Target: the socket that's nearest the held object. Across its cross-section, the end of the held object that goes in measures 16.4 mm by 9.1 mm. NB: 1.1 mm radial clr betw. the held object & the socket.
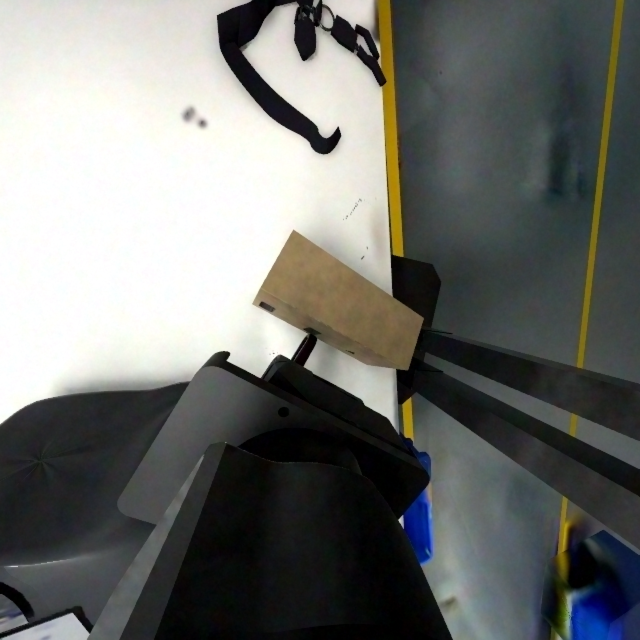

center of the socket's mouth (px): [311, 331]
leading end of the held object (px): [313, 334]
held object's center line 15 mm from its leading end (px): [304, 350]
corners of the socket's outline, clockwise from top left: [302, 329], [309, 327], [322, 333], [313, 334]
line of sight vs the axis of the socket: 78°
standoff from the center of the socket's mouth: 0.0019 m
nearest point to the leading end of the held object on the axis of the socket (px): [311, 333]
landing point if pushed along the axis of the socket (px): [314, 332]

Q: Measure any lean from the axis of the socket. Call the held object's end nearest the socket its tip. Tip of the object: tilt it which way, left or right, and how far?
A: 6° to the left

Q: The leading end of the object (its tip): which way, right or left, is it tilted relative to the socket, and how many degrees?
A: Right, 6°

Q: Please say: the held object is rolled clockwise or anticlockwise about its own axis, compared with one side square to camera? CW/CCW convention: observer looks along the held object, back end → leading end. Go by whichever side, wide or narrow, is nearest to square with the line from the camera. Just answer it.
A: clockwise

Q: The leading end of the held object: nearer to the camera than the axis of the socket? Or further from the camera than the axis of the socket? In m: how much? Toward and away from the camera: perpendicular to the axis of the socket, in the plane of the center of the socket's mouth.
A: Hard to tell from this view: probably between 0.0090 m nearer and 0.0080 m further. I'd look again from closer, or from another side.

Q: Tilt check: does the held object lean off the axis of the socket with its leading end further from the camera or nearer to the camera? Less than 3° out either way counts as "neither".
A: nearer

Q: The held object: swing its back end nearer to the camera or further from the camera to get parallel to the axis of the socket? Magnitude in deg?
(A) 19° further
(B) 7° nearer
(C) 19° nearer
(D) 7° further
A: B

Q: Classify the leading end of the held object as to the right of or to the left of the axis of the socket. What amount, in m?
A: right, 0.0024 m

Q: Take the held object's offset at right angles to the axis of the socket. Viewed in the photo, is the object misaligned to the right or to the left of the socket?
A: Right
